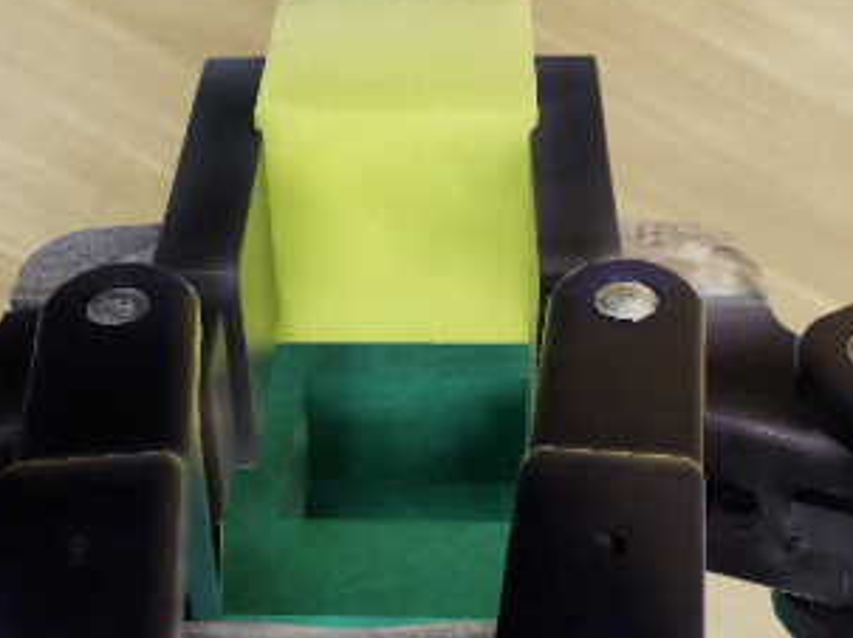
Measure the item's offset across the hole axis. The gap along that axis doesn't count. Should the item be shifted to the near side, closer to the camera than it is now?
No
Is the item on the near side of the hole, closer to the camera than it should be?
Yes
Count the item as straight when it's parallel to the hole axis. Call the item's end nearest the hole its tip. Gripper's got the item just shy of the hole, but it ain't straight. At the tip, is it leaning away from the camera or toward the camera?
Away
